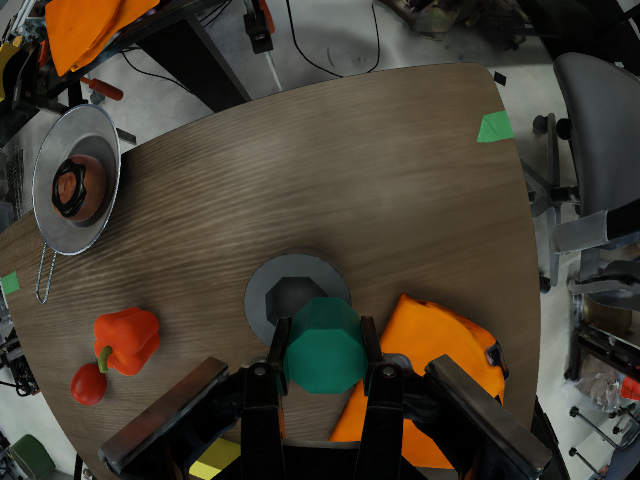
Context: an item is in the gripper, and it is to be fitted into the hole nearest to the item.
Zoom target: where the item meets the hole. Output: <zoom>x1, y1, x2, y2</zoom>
<zoom>220, 240, 420, 440</zoom>
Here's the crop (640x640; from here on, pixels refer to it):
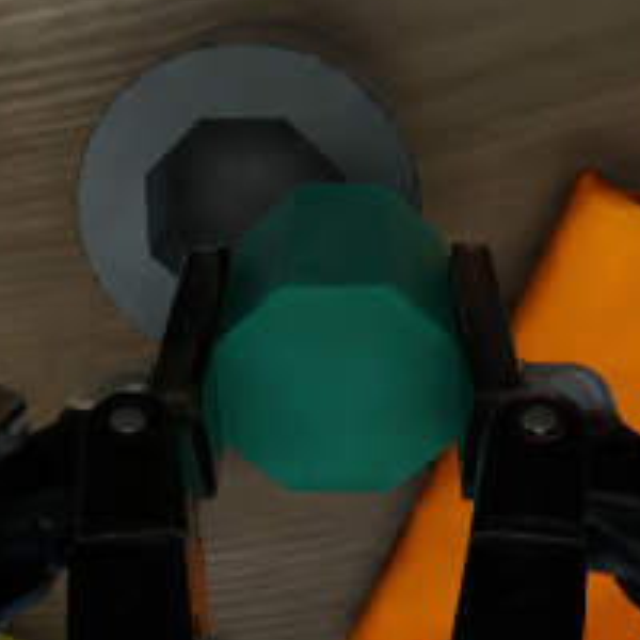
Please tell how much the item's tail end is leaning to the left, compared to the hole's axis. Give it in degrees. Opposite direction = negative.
1
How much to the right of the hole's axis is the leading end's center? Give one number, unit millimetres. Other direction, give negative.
19
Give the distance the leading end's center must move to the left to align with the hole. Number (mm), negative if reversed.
19
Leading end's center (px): (343, 275)
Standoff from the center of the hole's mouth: 5 mm
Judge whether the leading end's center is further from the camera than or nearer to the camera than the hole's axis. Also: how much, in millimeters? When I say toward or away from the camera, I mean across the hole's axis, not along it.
7 mm further
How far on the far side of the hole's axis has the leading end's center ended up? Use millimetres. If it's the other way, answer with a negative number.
7
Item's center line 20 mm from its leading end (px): (340, 328)
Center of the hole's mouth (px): (245, 216)
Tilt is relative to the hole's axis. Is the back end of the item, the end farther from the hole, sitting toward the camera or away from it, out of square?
Away from it
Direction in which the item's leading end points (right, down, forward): [0.04, -0.16, 0.99]
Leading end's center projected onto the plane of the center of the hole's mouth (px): (343, 265)
